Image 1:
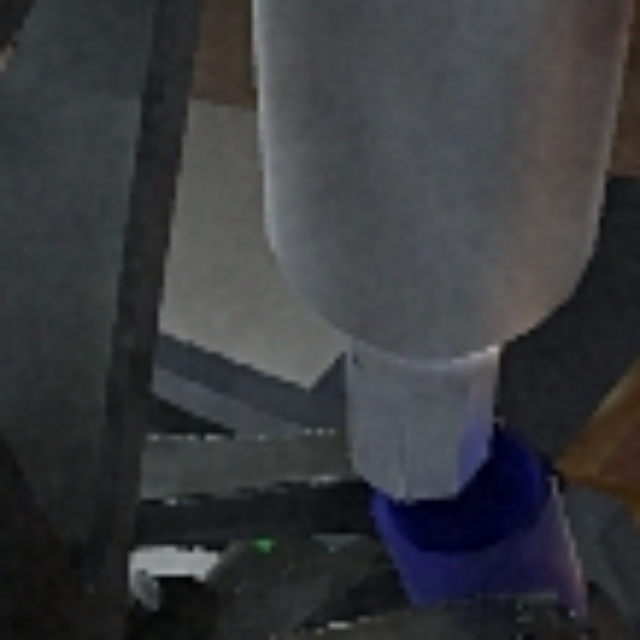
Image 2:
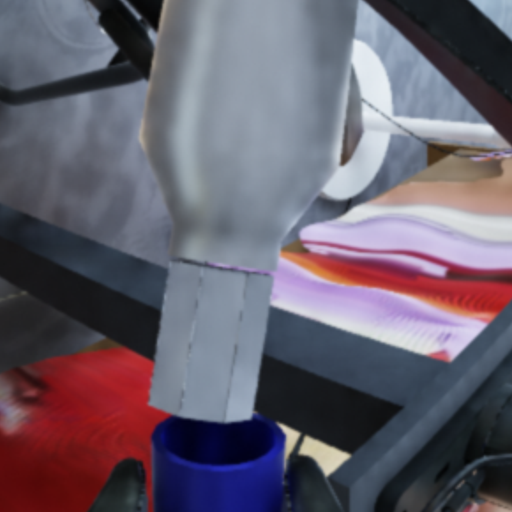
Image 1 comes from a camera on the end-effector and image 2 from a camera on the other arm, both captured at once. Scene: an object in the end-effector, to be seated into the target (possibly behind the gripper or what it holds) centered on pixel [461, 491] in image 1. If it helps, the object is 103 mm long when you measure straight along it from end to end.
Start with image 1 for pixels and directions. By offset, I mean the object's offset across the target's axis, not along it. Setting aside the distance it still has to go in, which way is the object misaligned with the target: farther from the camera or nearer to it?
Farther
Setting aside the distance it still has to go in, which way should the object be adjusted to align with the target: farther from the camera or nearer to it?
Nearer
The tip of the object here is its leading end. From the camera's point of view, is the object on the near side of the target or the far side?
The far side.
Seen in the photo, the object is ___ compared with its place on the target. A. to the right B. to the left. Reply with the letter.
B
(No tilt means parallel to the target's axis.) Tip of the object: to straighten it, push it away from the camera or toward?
Toward
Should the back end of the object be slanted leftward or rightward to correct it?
It should be slanted leftward.
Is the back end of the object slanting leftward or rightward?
It slants rightward.
